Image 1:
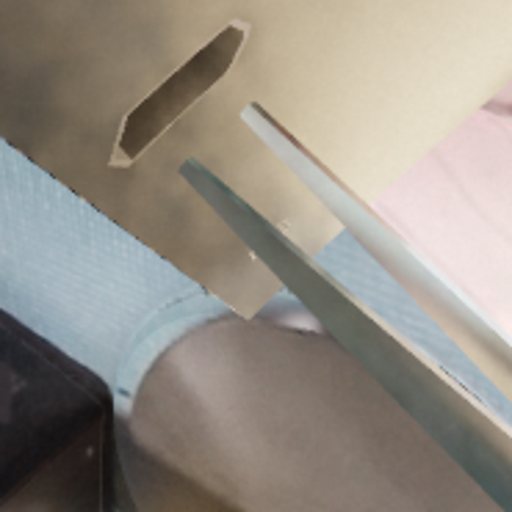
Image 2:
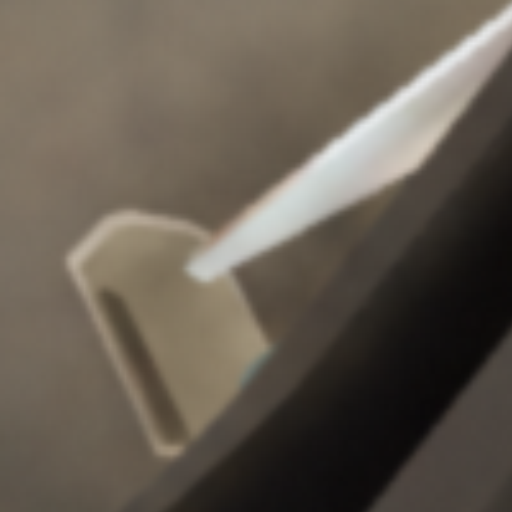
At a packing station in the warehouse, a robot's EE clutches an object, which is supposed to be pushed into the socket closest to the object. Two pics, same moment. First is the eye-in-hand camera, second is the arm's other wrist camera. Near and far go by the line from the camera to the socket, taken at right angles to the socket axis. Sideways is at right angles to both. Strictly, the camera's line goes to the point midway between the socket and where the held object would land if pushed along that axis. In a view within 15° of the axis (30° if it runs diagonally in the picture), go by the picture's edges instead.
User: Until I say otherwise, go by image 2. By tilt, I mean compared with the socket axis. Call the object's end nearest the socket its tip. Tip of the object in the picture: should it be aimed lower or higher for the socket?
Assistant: higher
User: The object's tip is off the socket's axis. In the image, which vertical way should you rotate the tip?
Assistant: Up
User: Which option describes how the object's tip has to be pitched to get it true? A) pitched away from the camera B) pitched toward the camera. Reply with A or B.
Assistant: A
